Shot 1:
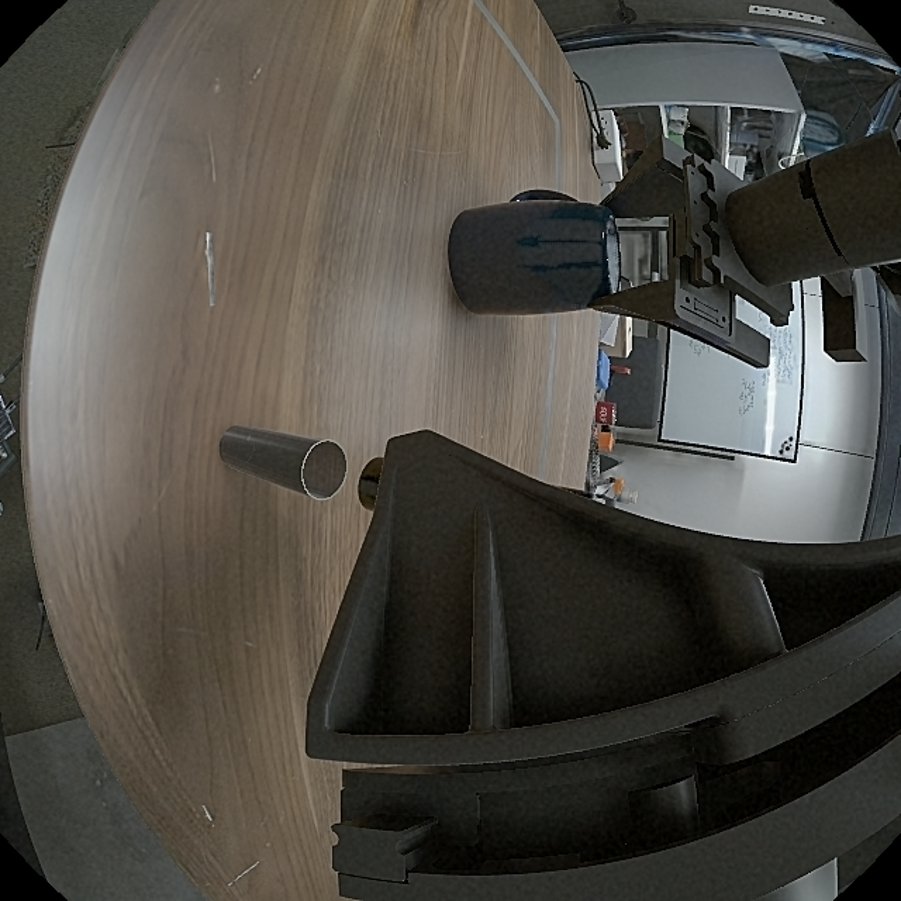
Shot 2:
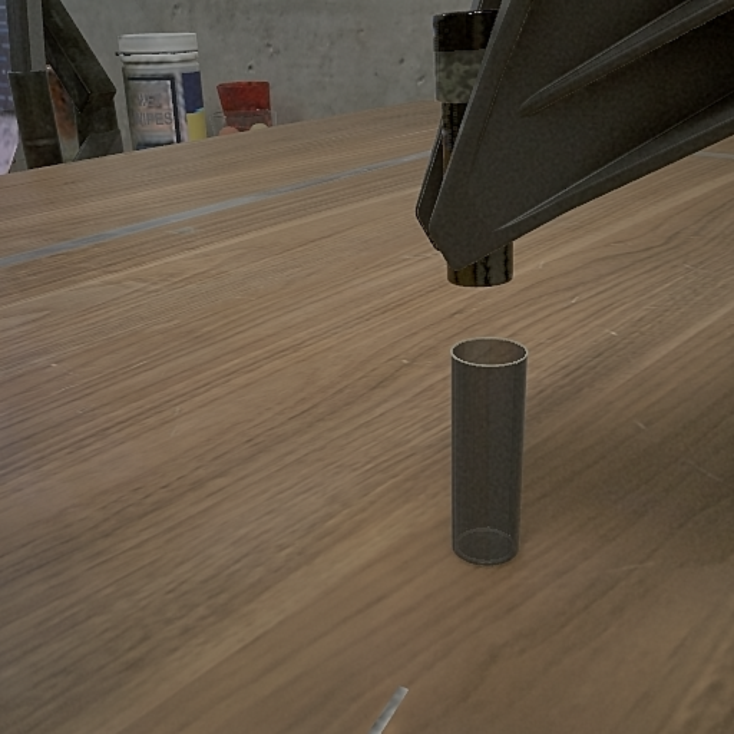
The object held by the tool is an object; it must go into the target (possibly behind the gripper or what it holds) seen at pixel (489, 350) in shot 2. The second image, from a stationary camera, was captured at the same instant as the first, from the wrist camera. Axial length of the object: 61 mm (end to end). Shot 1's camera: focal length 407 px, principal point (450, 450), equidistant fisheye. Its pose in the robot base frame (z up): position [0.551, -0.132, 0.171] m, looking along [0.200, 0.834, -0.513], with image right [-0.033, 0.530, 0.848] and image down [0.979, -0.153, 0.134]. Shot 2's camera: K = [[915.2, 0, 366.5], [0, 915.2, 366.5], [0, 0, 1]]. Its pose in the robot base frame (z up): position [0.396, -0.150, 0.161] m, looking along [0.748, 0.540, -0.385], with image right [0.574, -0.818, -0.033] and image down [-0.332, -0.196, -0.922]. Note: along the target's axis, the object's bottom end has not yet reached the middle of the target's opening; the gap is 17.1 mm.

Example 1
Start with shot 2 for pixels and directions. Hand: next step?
Tilt the object's back end 3° nearer to the camera, pivoting on its leading end. Shift the object 0.25 cm to the right and 0.34 cm nearer to the camera. Then slide it straight in.
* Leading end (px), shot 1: (375, 483)
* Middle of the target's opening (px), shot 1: (325, 470)
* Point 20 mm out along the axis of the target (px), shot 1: (373, 482)
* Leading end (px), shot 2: (480, 279)
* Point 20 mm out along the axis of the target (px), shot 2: (490, 272)
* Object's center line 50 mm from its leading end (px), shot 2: (475, 61)
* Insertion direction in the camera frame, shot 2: [0.03, 0.92, 0.38]
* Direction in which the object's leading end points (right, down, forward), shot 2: [0.06, 0.94, 0.34]
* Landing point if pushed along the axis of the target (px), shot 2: (479, 345)
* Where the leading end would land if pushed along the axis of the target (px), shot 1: (335, 473)

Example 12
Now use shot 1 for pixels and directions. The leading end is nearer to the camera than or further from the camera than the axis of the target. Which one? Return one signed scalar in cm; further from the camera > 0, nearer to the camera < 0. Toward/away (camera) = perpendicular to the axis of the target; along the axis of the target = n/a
0.42

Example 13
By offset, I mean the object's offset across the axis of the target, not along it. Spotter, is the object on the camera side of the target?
No
